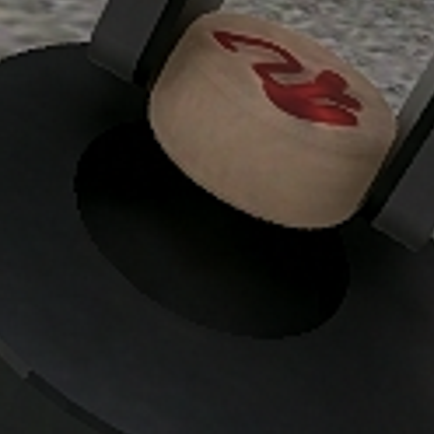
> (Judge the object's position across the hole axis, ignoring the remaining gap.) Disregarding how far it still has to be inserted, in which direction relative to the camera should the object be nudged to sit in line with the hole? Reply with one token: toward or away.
toward
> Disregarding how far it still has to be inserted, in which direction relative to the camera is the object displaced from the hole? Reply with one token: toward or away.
away
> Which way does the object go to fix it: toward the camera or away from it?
Toward the camera, 7.1 mm.
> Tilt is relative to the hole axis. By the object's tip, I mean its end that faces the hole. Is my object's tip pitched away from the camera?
No.
